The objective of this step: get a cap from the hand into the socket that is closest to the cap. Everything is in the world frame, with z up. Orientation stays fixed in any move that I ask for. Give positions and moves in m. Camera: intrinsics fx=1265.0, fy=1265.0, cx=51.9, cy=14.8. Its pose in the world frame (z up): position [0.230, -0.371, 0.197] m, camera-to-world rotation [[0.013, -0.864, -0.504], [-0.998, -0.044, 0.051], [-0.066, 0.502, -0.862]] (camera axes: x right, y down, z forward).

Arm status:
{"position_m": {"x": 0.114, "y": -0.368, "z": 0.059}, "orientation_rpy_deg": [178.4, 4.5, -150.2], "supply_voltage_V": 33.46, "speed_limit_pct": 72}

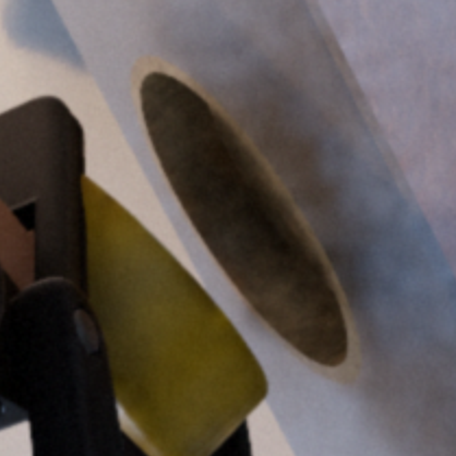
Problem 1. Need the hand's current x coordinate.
0.114 m
